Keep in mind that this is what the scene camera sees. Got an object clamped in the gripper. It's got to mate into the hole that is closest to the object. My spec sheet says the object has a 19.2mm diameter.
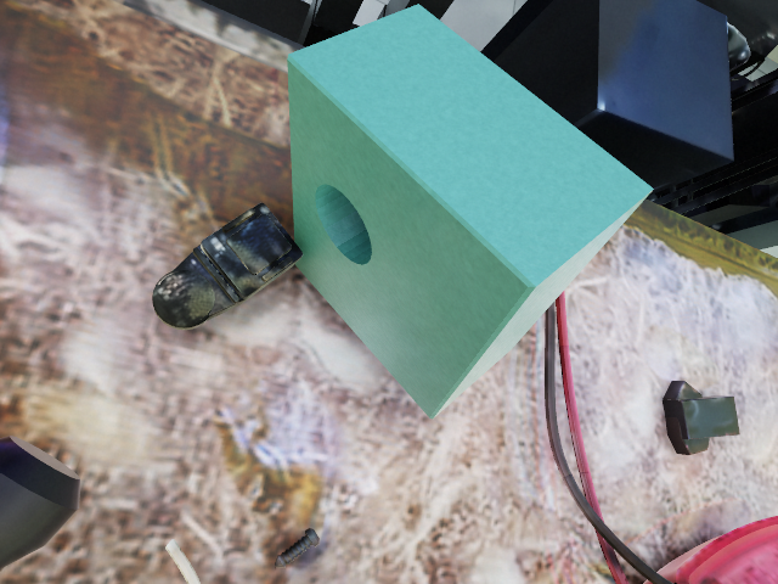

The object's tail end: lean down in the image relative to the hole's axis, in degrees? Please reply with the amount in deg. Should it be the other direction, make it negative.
18
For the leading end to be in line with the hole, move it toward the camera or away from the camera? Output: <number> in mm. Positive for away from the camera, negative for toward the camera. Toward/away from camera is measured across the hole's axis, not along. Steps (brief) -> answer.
Leading end at (45, 457), hole at (342, 225)
Gap along the axis ≈ 71.1 mm
Pushed straight in, it lands at (364, 254)
Its miss has a component of 3.6 px toward the camera
Scale that way ≈ 1.8 px/mm
Offset = 3.6 / 1.8 = 2.0 mm
So: 2.0
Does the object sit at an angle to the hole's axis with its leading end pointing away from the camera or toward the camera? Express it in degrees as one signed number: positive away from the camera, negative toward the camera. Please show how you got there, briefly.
If it were straight, the object would be seen about 102° from end-on
It's seen about 96° from end-on
Its tail end leans 102 - 96 = 6° toward the camera, so its leading end points away from the camera
So: 6
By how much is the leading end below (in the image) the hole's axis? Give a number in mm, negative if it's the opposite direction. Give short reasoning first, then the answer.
Leading end at (45, 457), hole at (342, 225)
Gap along the axis ≈ 71.1 mm
Pushed straight in, it lands at (364, 254)
Its miss has a component of 35.8 px down in the image
Scale that way ≈ 4.36 px/mm
Offset = 35.8 / 4.36 = 8.2 mm
So: 8.2
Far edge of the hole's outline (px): (328, 235)
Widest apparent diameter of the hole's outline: 91 px
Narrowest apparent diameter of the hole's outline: 37 px
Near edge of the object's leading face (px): (40, 461)
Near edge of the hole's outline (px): (359, 213)
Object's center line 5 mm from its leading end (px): (21, 484)
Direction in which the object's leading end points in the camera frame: [0.49, -0.74, 0.45]
